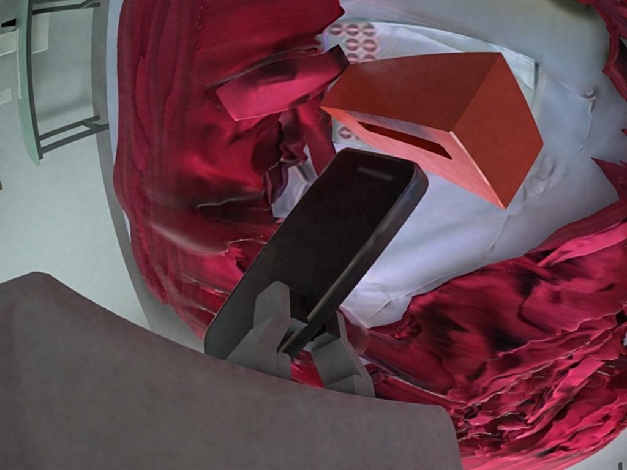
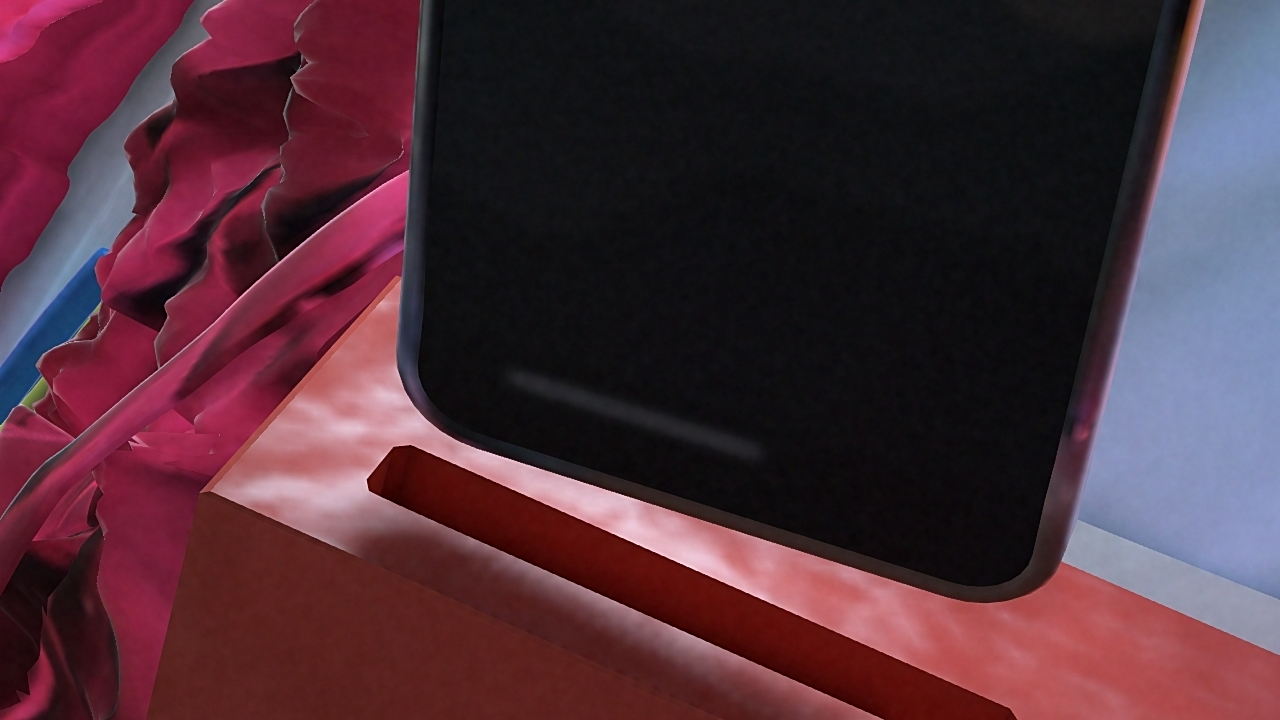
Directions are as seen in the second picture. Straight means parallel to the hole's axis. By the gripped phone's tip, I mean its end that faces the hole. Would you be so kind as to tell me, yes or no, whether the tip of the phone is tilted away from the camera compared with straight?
Yes

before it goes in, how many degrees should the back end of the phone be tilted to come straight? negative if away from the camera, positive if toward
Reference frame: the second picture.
-5°

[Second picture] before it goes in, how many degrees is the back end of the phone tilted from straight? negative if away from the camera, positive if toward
+5°

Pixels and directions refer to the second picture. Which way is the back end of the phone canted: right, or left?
It's canted left.

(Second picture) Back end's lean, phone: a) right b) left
b

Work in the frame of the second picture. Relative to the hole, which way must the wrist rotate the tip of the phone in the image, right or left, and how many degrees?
Left, 8 degrees
